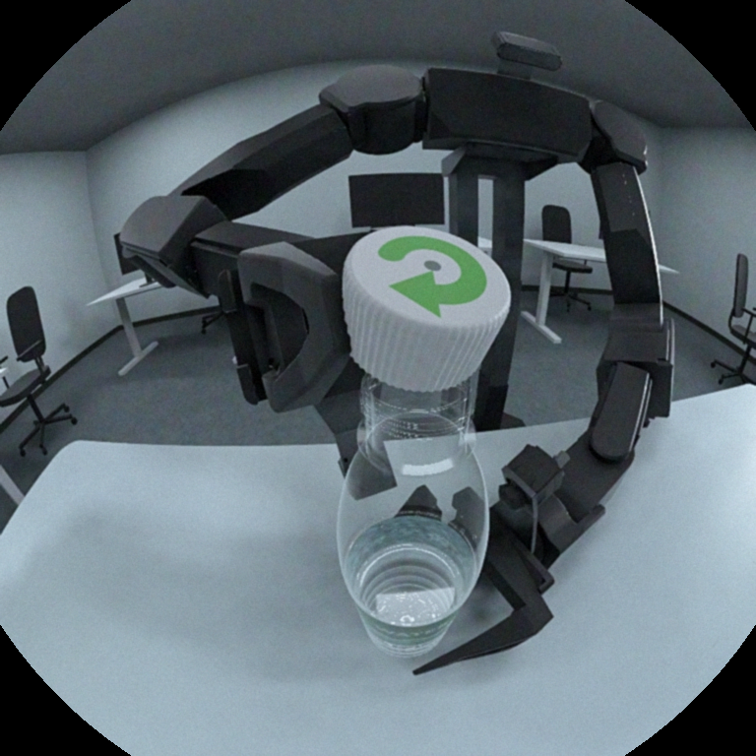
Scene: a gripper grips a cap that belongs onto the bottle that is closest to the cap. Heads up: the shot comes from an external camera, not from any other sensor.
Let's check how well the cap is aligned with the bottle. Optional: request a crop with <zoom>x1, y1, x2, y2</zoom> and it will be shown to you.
<zoom>240, 220, 530, 510</zoom>
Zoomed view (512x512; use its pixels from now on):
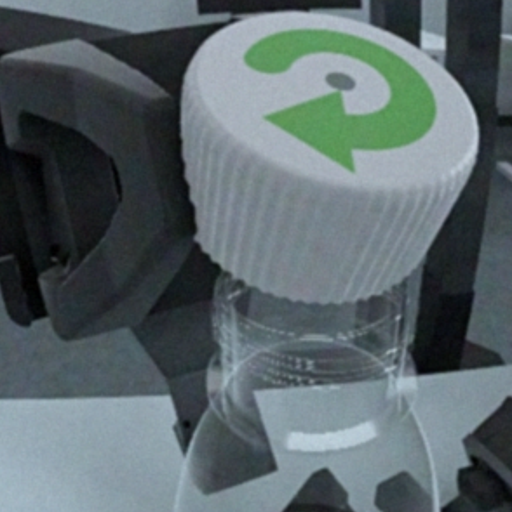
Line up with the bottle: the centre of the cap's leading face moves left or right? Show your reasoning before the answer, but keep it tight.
Lower end at x=308, y=193, bottle at x=313, y=281
Gap along the axis ≈ 13.9 mm
Pushed straight on, it lands at x=308, y=289
Its miss has a component of 5.1 px left
Scale that way ≈ 7.37 px/mm
Offset = 5.1 / 7.37 = 0.7 mm
=> Right
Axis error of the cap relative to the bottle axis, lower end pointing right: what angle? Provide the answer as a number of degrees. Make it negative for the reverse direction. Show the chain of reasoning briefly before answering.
Lower end at x=308, y=193
10 mm back along its center line: x=326, y=132
If it were straight, that would be at x=307, y=113
The difference has a component of 17.7 px right
At about 8.94 px/mm, that's 17.7 / 8.94 = 2.0 mm
Its top leans asin(2.0 / 10) = 12° that way, so its lower end points left
=> -12
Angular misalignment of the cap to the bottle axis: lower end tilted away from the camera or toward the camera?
Away
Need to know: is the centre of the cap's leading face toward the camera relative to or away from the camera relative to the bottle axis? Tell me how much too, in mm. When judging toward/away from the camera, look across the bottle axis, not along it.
Toward, 2.1 mm
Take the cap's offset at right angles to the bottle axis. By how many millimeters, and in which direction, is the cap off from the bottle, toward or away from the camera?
2.1 mm toward the camera
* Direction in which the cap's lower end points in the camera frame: [-0.10, 0.54, 0.83]
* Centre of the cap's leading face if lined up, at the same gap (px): x=314, y=186
